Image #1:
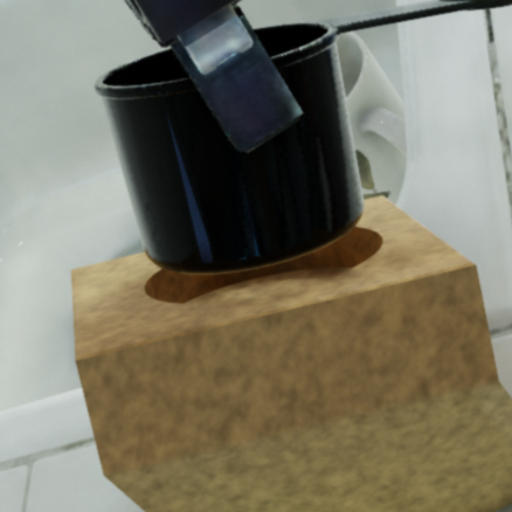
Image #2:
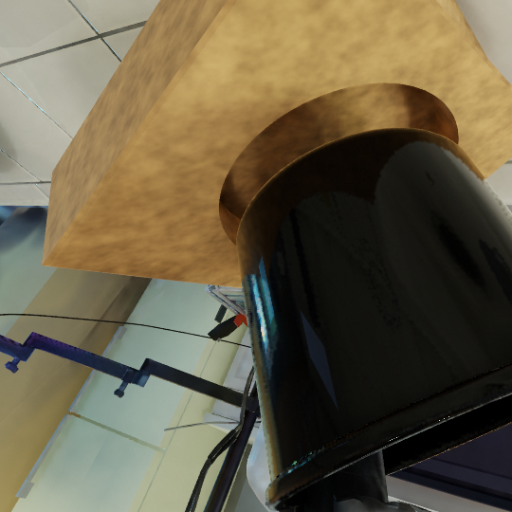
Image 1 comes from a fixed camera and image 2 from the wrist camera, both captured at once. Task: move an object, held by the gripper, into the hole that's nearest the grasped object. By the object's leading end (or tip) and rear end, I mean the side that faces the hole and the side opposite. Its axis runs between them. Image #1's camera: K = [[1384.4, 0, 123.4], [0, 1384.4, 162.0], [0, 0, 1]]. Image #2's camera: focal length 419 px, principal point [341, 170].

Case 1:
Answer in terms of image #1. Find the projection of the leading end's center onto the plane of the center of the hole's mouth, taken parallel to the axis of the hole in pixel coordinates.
[261, 262]
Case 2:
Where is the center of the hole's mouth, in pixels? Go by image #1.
[262, 262]
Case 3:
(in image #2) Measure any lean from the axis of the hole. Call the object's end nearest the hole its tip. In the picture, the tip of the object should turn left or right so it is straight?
left
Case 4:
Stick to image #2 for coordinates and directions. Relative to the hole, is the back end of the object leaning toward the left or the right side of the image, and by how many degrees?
Toward the left side, 2.8 degrees
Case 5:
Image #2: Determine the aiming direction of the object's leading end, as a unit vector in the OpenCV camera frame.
[-0.31, -0.72, 0.62]
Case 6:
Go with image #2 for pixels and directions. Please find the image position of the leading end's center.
[354, 209]
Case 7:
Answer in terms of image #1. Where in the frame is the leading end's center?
[256, 239]
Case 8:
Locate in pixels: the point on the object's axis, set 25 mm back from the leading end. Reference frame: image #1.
[239, 164]
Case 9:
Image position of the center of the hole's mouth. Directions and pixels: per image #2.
[347, 189]
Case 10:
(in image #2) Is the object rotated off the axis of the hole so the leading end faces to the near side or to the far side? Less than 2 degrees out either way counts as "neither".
neither
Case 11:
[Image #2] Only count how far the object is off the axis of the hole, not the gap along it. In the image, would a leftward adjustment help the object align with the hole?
No
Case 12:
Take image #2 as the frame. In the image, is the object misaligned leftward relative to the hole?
Yes
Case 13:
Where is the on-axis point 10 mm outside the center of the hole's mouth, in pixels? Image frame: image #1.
[255, 232]
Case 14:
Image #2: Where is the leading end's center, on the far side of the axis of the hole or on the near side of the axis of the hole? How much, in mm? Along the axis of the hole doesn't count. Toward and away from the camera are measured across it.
0.0 mm
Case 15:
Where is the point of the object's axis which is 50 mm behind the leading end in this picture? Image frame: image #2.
[428, 384]
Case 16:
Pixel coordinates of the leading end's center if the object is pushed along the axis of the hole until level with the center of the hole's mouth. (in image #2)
[345, 190]
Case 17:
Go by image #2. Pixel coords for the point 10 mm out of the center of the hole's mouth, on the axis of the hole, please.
[359, 213]
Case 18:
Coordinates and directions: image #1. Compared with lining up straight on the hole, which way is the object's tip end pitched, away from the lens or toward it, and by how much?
Away from the lens, 2.9°
